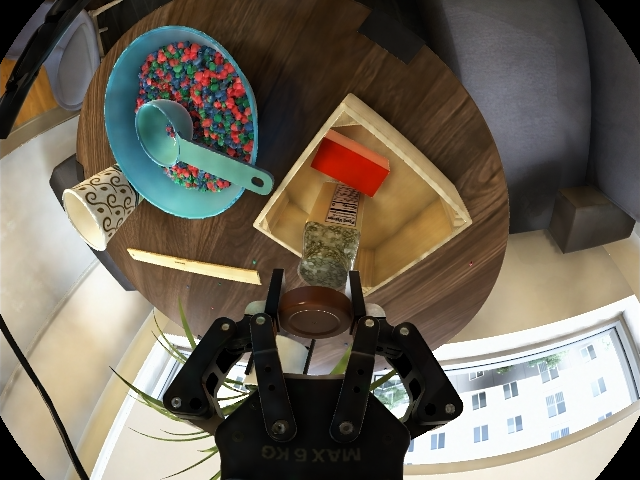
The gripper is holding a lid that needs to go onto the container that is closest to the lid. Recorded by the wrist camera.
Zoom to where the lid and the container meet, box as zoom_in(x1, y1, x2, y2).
zoom_in(270, 230, 380, 340)
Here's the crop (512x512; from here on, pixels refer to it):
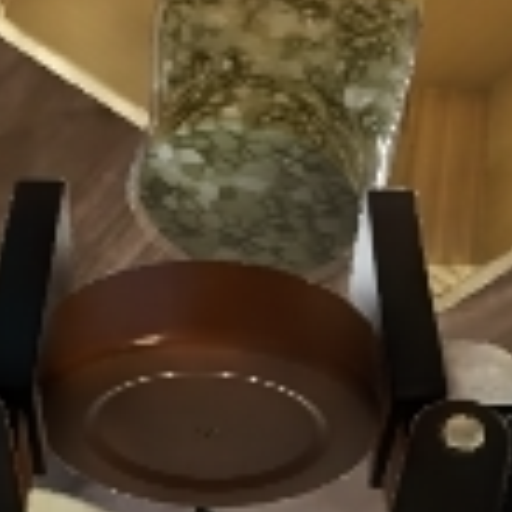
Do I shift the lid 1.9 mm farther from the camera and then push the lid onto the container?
No. Swing the lid's back end 10° left, pivoting on its leading end. Then make that move, and slide it straight on.
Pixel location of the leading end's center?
(210,360)
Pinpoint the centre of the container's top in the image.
(245,211)
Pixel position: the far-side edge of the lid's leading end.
(188,441)
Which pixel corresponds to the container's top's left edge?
(125,180)
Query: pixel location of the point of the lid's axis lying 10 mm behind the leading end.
(206,425)
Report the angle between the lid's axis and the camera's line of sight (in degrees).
57°
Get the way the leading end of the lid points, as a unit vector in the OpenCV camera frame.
[0.03, -0.66, 0.75]
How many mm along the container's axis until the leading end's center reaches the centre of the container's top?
28.6 mm
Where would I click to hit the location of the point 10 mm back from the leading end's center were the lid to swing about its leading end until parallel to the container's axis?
(193,422)
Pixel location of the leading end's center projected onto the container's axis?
(205,367)
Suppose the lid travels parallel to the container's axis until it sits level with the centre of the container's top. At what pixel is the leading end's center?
(250,203)
